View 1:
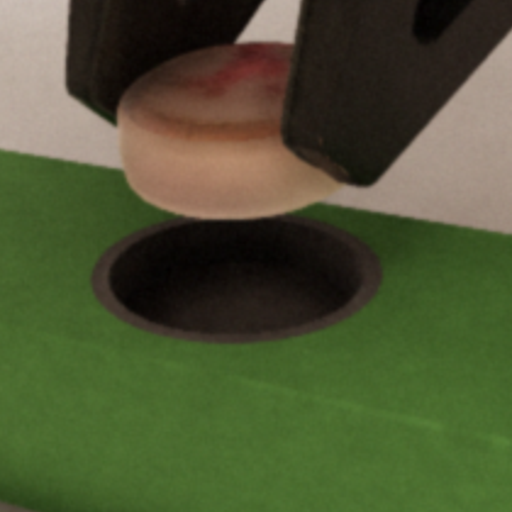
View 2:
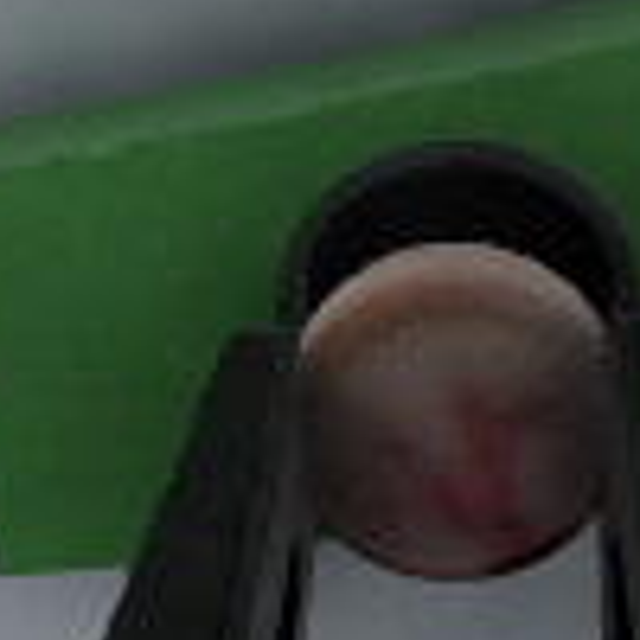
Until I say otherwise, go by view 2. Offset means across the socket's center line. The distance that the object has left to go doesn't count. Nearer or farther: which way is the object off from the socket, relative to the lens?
Farther
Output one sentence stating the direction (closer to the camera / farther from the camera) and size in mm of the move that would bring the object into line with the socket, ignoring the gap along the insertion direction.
Move it 1.9 mm closer to the camera.
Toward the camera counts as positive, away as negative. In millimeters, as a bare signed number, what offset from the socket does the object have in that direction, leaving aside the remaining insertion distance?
-1.9
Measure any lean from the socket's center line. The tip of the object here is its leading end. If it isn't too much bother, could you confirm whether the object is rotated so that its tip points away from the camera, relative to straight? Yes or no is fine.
Yes
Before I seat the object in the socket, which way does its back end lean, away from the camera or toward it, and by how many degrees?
Toward the camera, by 3.8 degrees.
